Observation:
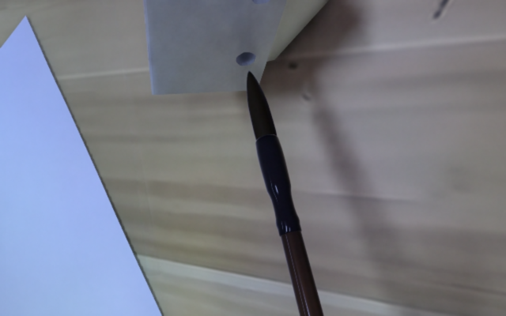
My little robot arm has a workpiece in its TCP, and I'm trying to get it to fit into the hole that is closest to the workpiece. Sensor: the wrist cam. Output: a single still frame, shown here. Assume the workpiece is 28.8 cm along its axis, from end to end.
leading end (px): [248, 71]
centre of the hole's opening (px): [245, 59]
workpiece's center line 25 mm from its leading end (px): [261, 118]
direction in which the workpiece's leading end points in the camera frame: [-0.21, -0.88, 0.42]
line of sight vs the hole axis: 50.9°
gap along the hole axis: 1.4 mm
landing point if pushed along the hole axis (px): [248, 68]
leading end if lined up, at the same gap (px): [246, 61]

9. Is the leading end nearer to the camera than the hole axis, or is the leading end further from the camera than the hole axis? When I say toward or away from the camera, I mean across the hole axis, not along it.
further

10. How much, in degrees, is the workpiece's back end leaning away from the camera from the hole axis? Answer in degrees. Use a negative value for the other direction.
-0.6
